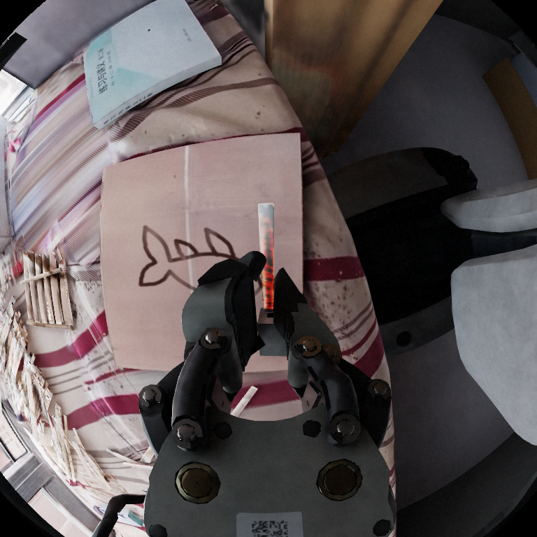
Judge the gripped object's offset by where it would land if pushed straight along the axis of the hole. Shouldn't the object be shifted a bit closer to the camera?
Yes
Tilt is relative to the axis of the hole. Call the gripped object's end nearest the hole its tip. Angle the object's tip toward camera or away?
toward
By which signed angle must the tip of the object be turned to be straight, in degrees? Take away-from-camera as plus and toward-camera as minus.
-20°
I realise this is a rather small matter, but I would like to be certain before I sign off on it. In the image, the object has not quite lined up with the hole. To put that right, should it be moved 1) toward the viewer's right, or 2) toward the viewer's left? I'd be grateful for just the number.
1
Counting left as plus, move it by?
-3.5 mm
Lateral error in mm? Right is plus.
-3.5 mm
